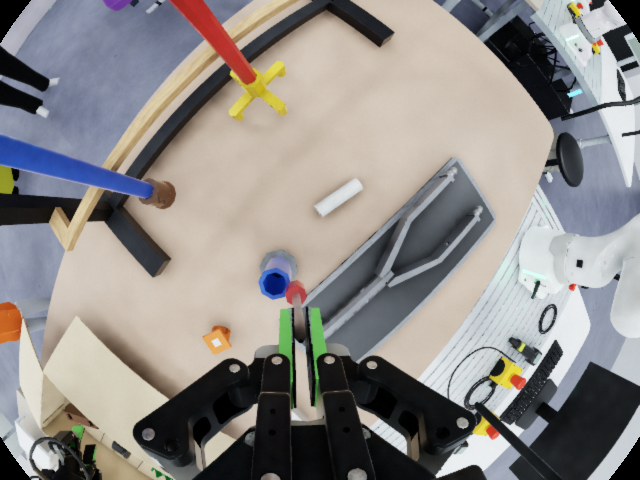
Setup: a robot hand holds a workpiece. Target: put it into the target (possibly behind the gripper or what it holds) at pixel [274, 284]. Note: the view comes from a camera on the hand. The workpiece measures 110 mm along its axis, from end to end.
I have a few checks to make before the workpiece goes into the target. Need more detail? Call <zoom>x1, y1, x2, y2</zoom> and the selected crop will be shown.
<zoom>210, 220, 340, 350</zoom>
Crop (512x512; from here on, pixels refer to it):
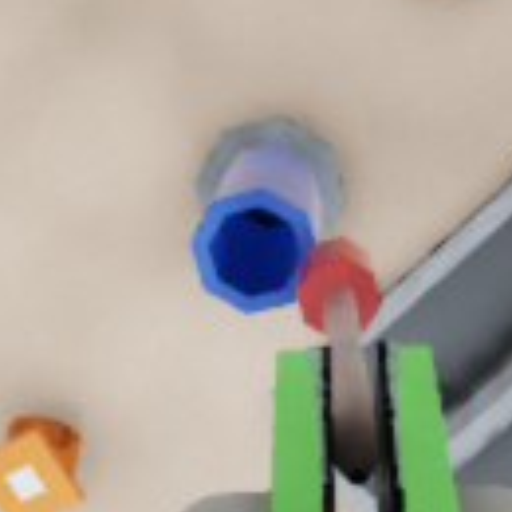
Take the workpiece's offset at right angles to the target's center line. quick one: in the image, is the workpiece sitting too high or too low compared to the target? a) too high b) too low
b
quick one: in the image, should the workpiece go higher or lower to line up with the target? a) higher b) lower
a
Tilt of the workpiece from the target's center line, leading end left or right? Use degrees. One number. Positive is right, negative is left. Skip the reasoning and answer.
-0.5
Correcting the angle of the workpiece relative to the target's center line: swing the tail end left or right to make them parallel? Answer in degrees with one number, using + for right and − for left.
-0.5
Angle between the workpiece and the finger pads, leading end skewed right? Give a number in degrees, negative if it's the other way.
-0.5
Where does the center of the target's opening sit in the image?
(254, 252)
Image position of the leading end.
(336, 274)
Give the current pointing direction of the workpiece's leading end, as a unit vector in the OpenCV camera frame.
[-0.12, -0.07, 0.99]
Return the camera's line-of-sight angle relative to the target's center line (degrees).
14.6
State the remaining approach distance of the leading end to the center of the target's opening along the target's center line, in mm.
Unclear when looking along the axis: roughly 0 to 11 mm. A side view would help.
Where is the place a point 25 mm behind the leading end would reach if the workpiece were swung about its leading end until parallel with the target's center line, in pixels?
(338, 305)
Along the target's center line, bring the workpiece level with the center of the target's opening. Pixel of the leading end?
(336, 271)
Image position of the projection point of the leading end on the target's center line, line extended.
(254, 255)
